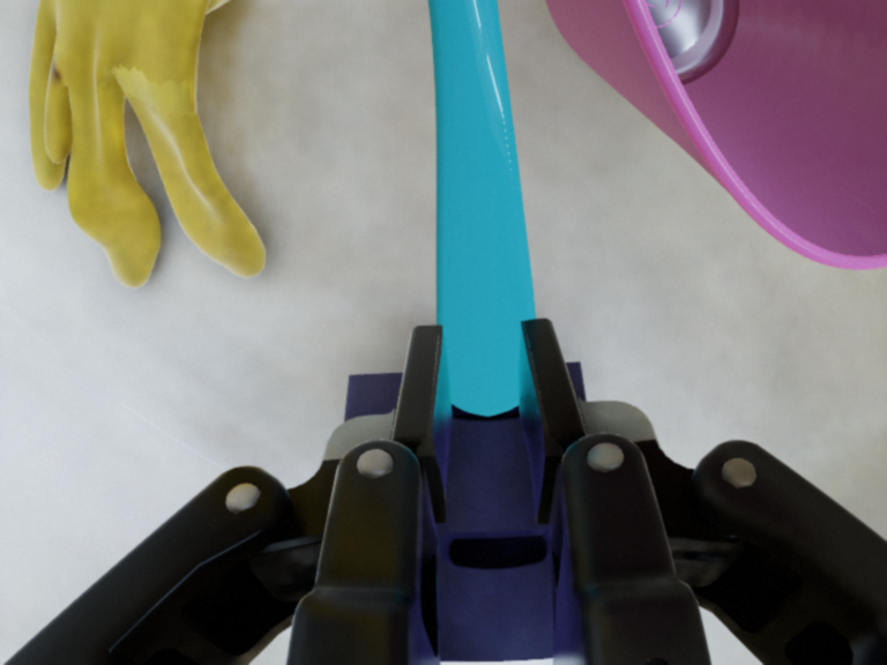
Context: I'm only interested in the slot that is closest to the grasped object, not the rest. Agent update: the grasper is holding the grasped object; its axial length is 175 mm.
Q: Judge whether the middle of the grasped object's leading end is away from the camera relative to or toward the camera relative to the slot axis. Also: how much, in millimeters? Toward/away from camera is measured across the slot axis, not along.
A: toward, 2.7 mm
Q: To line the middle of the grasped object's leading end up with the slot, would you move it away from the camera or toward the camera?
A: away
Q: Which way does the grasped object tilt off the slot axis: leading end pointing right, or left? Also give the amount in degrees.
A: left, 2 deg
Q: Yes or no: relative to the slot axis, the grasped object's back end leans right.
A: yes
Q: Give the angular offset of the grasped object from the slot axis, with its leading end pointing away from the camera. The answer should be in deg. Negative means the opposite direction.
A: -23
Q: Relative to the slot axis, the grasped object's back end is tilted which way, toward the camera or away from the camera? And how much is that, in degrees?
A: away, 23 deg
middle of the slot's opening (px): [492, 404]
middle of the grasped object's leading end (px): [488, 410]
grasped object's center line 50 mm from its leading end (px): [479, 220]
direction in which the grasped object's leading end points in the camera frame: [0.09, 0.82, 0.57]
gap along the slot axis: 2.5 mm
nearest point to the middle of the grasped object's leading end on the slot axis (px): [491, 400]
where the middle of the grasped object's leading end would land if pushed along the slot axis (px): [488, 413]
